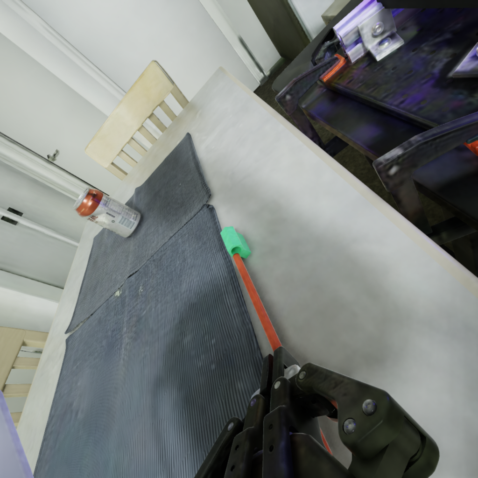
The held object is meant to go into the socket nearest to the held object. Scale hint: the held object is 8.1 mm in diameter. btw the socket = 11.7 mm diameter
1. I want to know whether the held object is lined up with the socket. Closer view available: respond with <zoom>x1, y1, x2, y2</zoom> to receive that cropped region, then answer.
<zoom>190, 200, 290, 300</zoom>
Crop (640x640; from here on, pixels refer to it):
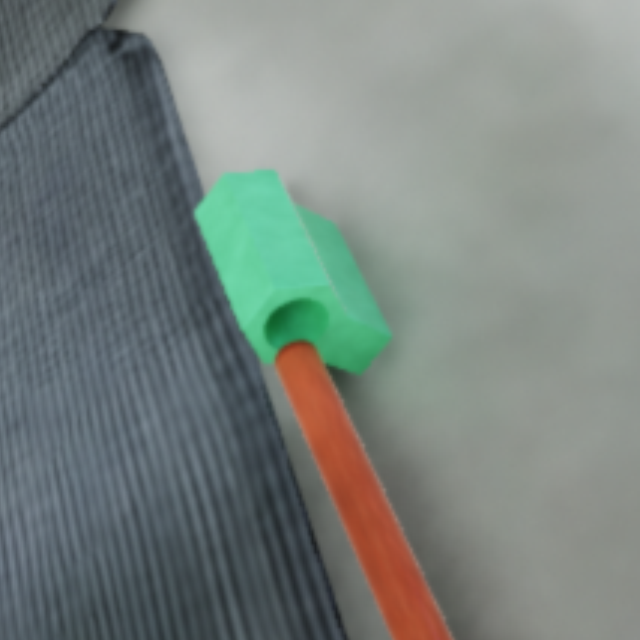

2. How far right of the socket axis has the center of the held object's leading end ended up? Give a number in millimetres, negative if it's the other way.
-2.4

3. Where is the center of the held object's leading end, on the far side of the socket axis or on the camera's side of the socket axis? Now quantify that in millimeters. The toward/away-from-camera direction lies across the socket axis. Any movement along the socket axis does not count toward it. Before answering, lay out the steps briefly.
Leading end at [295, 356], socket at [296, 324]
Gap along the axis ≈ 1.5 mm
Pushed straight in, it lands at [292, 350]
Its miss has a component of 22.3 px away from the camera
Scale that way ≈ 4.12 px/mm
Offset = 22.3 / 4.12 = 5.4 mm
Final answer: 5.4 mm to the far side

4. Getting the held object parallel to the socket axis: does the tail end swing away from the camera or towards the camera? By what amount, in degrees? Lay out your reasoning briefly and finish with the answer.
If it were straight, the held object would be seen about 45° from end-on
It's seen about 45° from end-on
Its tail end leans 45 - 45 = 0°
Final answer: 0 deg

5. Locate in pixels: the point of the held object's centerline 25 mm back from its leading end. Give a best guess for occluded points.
[339, 455]

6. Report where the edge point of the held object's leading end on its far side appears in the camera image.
[301, 371]

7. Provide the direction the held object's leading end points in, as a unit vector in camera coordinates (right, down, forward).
[-0.30, -0.60, 0.74]

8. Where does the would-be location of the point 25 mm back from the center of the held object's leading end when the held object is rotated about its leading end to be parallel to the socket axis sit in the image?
[338, 455]
